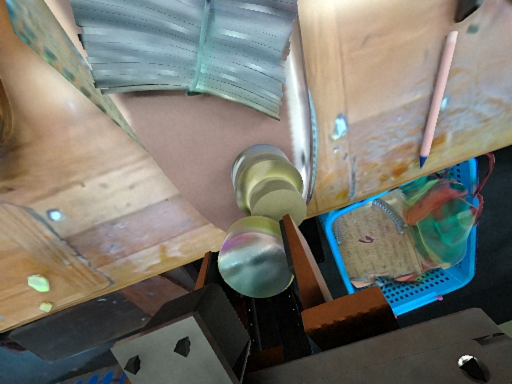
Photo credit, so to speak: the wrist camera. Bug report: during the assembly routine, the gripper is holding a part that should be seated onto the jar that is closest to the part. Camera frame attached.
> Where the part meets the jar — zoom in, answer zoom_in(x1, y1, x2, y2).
zoom_in(130, 140, 320, 330)
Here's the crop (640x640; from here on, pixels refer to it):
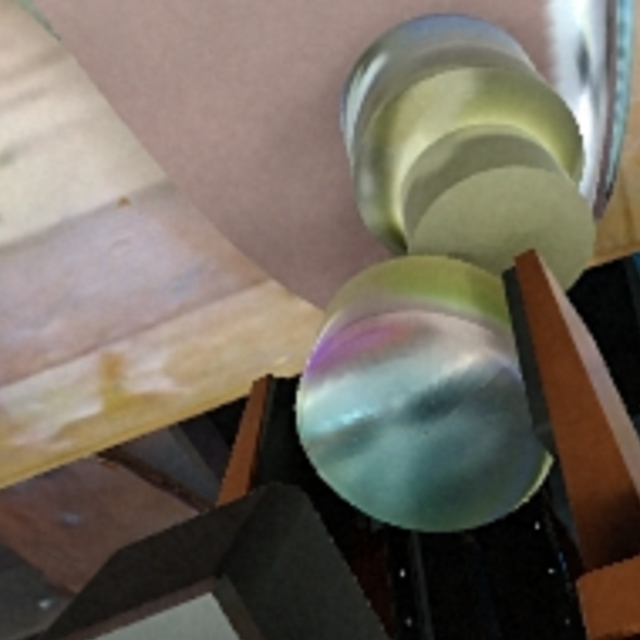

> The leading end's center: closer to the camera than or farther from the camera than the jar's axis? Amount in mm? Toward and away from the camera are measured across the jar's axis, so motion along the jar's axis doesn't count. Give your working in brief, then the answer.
Leading end at (432, 361), jar at (504, 248)
Gap along the axis ≈ 8.1 mm
Pushed straight on, it lands at (427, 336)
Its miss has a component of 59.6 px farther from the camera
Scale that way ≈ 3.8 px/mm
Offset = 59.6 / 3.8 = 15.7 mm
Final answer: farther, 15.7 mm

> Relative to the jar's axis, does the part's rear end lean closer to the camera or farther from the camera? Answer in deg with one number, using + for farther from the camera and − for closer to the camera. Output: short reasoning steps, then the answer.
Leading end at (432, 361)
20 mm back along its center line: (424, 425)
If it were straight, that would be at (450, 437)
The difference has a component of 16.0 px closer to the camera
At about 3.99 px/mm, that's 16.0 / 3.99 = 4.0 mm
Its rear end leans asin(4.0 / 20) = 12° that way, so its leading end points farther from the camera
Final answer: -12

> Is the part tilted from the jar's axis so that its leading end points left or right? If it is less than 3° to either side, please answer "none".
right
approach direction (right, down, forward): [-0.15, -0.45, 0.88]
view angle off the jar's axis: 36°
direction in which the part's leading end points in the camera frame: [0.08, -0.33, 0.94]
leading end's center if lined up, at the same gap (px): (514, 270)
